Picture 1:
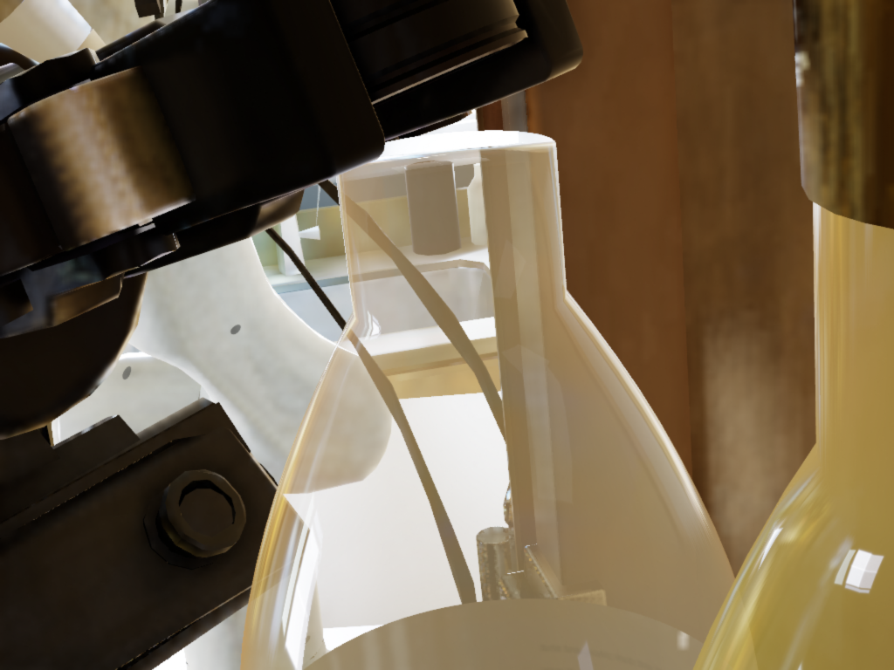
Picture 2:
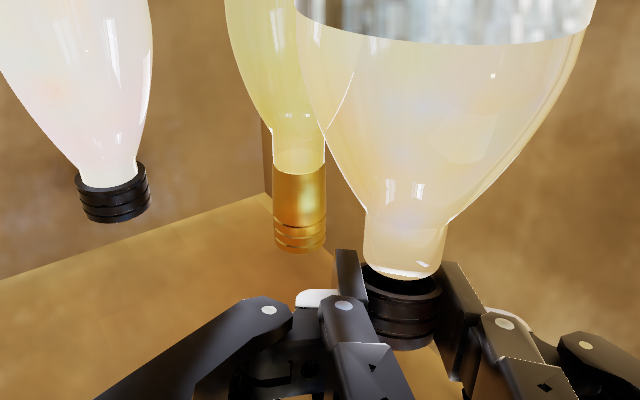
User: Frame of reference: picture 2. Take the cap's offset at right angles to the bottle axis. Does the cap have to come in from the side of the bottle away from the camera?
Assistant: No
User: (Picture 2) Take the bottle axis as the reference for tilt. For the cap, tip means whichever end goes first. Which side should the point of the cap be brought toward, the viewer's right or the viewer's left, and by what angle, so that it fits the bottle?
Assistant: The viewer's left, 2°
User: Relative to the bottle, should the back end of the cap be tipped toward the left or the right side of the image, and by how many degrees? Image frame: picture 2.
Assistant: Toward the right side, 2 degrees
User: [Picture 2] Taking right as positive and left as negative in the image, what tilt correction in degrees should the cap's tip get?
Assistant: -2°
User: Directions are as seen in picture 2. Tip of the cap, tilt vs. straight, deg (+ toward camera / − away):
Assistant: -20°
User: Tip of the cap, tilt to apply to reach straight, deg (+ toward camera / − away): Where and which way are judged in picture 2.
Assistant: 20°
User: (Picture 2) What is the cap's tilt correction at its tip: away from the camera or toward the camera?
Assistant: The tip needs 20° toward the camera.
